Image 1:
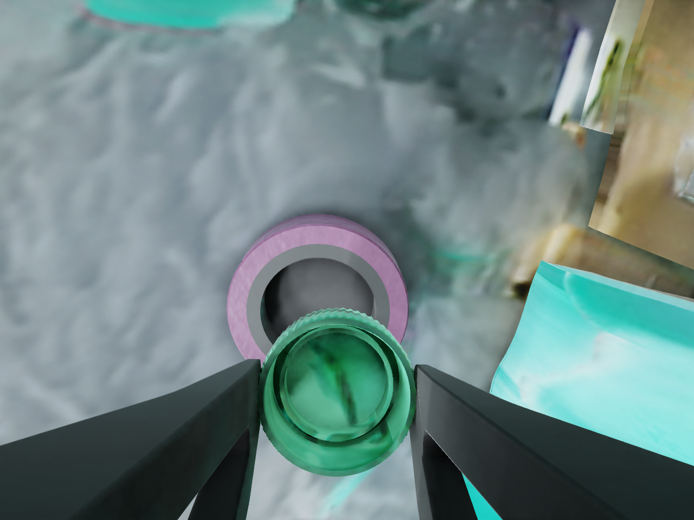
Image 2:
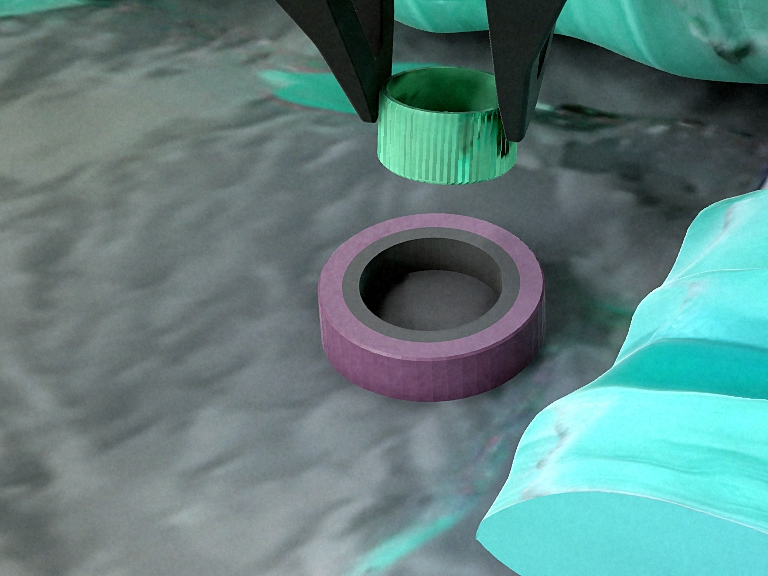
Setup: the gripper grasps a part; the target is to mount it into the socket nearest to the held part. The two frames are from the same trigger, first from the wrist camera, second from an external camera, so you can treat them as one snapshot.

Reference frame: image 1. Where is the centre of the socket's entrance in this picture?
(318, 313)

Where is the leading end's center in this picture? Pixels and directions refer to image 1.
(336, 377)

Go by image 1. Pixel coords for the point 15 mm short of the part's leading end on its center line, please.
(336, 394)

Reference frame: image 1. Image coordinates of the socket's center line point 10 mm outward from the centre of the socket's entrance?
(317, 327)

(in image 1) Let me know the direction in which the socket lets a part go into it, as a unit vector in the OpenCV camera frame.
[-0.03, -0.29, 0.96]

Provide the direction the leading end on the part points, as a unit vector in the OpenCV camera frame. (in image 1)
[-0.03, -0.01, 1.00]

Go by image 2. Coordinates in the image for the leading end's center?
(446, 159)

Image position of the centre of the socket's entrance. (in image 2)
(431, 283)

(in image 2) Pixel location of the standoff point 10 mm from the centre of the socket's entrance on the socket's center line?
(429, 250)

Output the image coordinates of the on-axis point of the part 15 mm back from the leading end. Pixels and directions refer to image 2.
(449, 97)

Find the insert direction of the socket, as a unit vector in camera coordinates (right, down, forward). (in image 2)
[0.05, 0.76, 0.65]

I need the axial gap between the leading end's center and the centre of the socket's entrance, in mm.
38 mm

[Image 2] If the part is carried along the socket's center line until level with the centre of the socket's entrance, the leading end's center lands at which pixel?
(451, 285)

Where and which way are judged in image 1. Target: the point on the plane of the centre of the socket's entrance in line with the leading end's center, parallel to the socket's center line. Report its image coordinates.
(335, 313)

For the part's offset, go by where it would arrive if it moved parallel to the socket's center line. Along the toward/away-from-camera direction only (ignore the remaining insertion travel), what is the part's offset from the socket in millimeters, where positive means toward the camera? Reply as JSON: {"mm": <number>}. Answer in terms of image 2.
{"mm": 1}

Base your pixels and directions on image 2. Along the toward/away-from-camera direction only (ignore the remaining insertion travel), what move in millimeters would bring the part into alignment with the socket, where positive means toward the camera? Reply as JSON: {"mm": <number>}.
{"mm": -1}

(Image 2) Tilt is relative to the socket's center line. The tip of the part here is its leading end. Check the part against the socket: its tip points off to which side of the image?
Left

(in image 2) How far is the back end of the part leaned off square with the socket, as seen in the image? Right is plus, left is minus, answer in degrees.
4.1°

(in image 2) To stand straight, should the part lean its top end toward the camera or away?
toward

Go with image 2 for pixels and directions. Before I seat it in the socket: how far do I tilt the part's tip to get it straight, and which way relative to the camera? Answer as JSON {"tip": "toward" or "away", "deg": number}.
{"tip": "away", "deg": 15.8}

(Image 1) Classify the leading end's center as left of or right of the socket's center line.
Right

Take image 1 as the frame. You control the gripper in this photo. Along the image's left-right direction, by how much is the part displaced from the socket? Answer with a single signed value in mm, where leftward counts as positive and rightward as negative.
-5 mm

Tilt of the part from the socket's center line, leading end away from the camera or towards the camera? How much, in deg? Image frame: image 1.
Away, 16.3°

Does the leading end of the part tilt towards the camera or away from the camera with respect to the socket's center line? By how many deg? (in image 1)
Away, 16.3°
